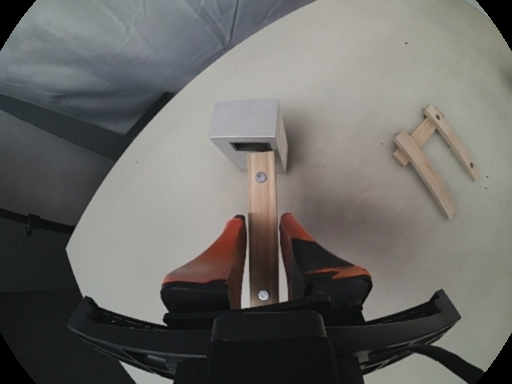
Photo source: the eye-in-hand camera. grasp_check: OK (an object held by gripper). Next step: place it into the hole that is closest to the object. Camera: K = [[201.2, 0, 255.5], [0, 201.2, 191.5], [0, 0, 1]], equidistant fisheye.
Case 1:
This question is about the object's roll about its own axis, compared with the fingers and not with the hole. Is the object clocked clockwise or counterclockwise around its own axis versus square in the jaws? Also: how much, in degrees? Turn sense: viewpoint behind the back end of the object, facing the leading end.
10 deg counterclockwise

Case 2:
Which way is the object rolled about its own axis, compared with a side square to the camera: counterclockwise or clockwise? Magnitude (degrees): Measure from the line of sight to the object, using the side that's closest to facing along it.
9 deg counterclockwise

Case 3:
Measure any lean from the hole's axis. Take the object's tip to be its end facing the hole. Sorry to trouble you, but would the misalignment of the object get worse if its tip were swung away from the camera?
Yes

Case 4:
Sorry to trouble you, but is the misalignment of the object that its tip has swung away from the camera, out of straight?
Yes

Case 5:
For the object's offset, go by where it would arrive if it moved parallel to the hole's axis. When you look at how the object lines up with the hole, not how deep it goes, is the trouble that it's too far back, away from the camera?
No

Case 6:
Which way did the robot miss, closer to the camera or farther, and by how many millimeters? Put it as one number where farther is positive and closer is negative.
-4.5 mm

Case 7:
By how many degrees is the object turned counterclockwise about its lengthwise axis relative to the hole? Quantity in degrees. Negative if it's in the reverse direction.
-2

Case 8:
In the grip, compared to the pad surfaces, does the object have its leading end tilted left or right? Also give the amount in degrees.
0 deg

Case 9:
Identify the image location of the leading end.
[261, 154]

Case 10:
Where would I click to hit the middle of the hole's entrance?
[251, 147]

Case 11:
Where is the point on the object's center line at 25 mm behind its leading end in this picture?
[262, 189]

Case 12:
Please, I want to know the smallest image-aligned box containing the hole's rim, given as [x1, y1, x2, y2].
[232, 143, 269, 151]

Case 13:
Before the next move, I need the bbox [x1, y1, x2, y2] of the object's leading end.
[247, 150, 275, 157]

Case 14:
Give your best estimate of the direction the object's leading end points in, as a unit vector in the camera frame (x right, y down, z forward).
[-0.02, -0.98, 0.21]

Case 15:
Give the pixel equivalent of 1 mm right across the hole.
1.4

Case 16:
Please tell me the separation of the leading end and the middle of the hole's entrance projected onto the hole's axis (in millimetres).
6.2

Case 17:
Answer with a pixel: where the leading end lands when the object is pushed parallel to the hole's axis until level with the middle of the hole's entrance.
[262, 145]
